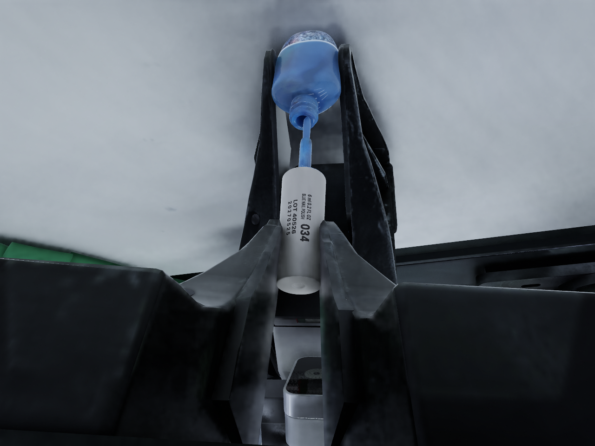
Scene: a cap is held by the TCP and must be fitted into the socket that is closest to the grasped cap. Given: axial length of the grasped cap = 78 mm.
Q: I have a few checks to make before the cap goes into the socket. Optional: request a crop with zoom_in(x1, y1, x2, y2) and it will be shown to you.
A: zoom_in(260, 80, 360, 180)
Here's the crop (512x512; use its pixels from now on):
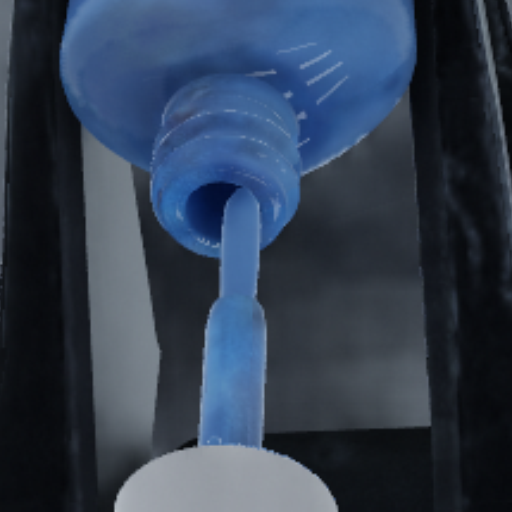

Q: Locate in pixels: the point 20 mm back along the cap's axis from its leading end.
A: [233, 373]

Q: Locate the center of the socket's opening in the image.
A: [222, 212]

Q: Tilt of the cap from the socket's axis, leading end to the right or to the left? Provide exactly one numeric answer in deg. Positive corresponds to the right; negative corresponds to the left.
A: -1

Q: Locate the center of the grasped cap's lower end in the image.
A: [243, 193]

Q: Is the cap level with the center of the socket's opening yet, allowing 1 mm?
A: Yes

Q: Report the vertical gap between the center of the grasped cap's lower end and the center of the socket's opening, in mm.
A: 0

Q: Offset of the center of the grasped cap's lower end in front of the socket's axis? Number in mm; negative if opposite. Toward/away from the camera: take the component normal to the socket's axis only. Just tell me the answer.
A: 2

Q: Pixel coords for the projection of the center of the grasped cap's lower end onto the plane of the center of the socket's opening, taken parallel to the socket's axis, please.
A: [243, 192]

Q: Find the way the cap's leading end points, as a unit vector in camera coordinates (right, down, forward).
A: [0.05, -0.84, 0.54]

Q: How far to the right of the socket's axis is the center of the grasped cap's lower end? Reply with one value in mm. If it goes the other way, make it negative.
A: 2

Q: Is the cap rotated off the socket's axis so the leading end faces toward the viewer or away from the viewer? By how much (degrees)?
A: 1 degree toward

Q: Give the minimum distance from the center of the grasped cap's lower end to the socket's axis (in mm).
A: 3
